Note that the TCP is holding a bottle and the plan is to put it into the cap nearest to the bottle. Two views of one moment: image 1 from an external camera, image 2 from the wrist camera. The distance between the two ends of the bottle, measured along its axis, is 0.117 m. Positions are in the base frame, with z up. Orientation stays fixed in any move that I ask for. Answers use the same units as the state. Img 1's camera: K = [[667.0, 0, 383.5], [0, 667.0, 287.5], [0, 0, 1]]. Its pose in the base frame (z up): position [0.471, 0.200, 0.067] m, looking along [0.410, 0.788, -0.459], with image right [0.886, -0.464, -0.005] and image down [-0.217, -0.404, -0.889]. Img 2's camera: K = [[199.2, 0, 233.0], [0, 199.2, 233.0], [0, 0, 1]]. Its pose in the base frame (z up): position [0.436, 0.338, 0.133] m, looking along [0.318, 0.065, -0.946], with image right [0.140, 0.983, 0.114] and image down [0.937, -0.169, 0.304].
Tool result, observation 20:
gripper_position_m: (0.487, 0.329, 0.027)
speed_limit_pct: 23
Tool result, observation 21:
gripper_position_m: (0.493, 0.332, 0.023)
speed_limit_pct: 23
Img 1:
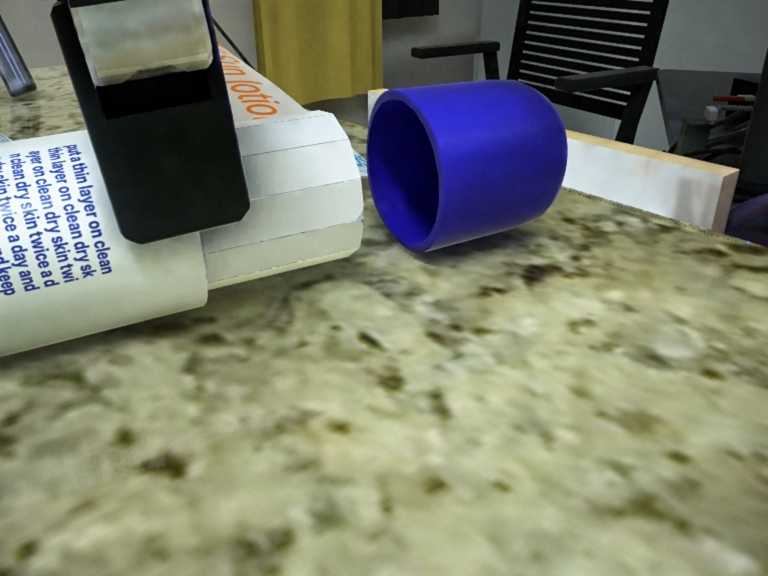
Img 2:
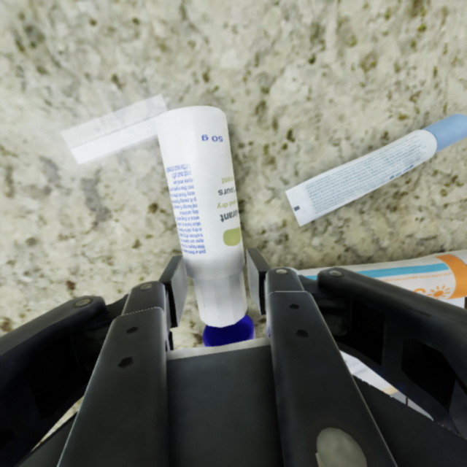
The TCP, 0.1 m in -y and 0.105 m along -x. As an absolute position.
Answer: (0.388, 0.232, 0.023)
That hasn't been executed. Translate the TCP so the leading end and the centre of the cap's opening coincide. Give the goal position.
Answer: (0.510, 0.333, 0.023)
